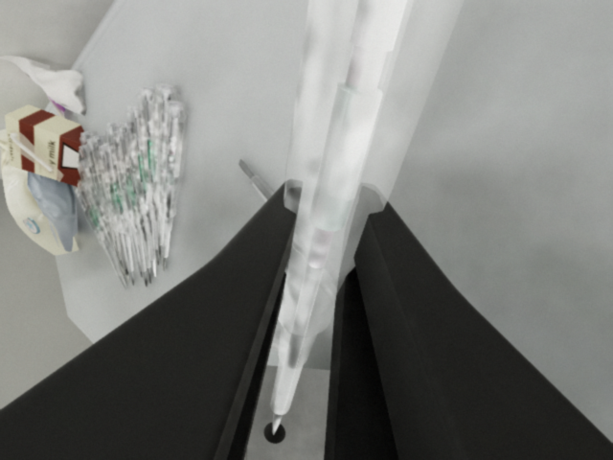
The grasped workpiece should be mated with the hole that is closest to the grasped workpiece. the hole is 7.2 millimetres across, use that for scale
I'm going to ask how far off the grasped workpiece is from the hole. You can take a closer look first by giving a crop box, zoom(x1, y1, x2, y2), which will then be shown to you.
zoom(200, 340, 320, 460)
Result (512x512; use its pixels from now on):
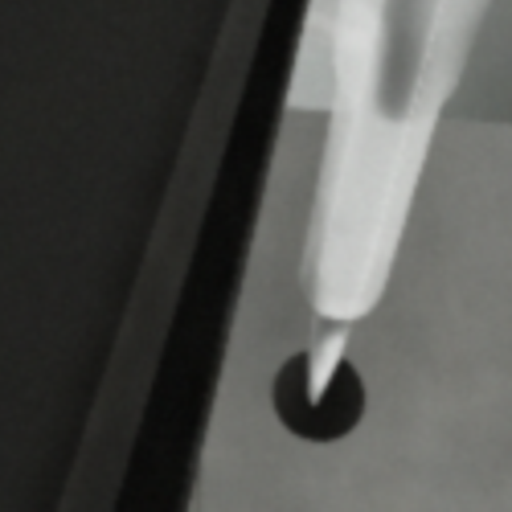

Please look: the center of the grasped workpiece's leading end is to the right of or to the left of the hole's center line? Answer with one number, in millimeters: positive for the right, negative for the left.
-0.5

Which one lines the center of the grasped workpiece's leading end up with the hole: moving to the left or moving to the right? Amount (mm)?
Right, 0.5 mm

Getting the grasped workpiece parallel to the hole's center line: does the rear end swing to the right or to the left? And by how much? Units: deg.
Right, 0.9 degrees

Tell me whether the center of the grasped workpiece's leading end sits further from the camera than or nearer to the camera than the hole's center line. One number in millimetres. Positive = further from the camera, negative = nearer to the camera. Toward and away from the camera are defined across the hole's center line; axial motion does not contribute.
-0.1

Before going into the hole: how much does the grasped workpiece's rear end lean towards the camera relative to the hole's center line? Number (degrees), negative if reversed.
11.4

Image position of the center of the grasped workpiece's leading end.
(317, 375)

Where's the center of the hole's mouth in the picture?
(318, 394)

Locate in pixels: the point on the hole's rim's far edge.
(331, 352)

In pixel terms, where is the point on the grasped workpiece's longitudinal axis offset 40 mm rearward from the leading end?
(386, 99)

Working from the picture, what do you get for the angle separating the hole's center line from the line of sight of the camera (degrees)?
32.9 degrees

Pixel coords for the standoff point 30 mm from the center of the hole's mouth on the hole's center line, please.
(395, 131)

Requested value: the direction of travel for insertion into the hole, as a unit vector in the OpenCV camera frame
[-0.22, 0.86, 0.46]

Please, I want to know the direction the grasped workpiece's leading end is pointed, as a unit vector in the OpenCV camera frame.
[-0.16, 0.76, 0.62]

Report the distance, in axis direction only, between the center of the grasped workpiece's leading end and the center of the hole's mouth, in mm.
2.3 mm

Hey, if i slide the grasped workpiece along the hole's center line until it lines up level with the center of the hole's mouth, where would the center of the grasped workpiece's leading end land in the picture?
(312, 394)

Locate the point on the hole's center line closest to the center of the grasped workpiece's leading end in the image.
(324, 376)

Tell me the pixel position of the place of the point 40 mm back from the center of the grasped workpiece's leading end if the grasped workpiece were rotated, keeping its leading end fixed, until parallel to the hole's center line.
(425, 1)

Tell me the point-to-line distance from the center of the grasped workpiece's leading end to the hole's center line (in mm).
0.5 mm
